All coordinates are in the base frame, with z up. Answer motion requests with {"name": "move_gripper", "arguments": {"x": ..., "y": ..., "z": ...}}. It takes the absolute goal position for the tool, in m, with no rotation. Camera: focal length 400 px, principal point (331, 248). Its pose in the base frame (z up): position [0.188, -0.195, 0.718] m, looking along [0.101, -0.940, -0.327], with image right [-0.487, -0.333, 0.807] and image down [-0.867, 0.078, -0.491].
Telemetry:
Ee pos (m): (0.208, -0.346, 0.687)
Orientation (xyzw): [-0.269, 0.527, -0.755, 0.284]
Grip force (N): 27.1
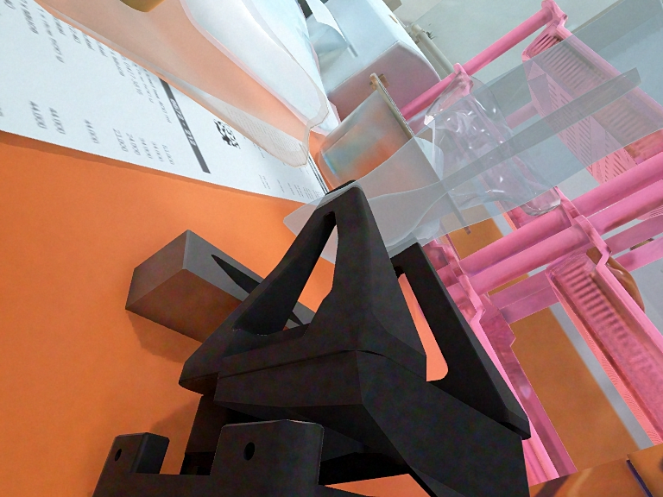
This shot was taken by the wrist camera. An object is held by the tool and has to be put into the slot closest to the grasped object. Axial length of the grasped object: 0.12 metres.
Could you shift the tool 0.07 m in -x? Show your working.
Now at (0.208, -0.346, 0.687)
Move by (-0.070, 0.000, 0.000)
x: 0.208 - 0.070 = 0.138
y: -0.346 + 0.000 = -0.346
z: 0.687 + 0.000 = 0.687
Final answer: {"name": "move_gripper", "arguments": {"x": 0.138, "y": -0.346, "z": 0.687}}
